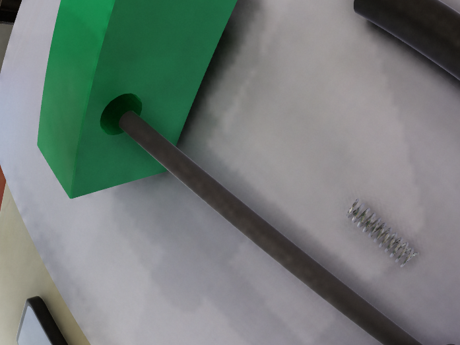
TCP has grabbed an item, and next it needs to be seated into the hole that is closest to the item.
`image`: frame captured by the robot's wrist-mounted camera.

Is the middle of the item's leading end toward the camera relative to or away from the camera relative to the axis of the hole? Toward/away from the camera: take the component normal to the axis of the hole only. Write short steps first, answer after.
Leading end at (126, 119), hole at (121, 114)
Gap along the axis ≈ 1.4 mm
Pushed straight in, it lands at (123, 115)
Its miss has a component of 2.2 px away from the camera
Scale that way ≈ 3.17 px/mm
Offset = 2.2 / 3.17 = 0.7 mm
Final answer: Away
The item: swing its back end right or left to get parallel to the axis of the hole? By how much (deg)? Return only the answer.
Left, 5°
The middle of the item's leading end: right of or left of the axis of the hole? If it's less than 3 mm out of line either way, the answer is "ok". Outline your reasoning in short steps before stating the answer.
Leading end at (126, 119), hole at (121, 114)
Gap along the axis ≈ 1.4 mm
Pushed straight in, it lands at (123, 115)
Its miss has a component of 0.8 px right
Scale that way ≈ 4.81 px/mm
Offset = 0.8 / 4.81 = 0.2 mm
Final answer: ok
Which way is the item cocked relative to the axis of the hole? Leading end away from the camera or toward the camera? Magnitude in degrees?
Toward, 6°
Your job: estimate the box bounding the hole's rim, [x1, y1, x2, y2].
[100, 93, 142, 135]
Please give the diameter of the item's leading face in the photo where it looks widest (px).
21 px
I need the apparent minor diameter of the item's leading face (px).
12 px
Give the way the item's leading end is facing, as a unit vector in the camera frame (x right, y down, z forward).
[-0.77, -0.61, 0.22]
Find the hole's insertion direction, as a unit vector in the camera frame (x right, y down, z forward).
[-0.70, -0.64, 0.33]
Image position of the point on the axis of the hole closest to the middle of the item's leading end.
(124, 118)
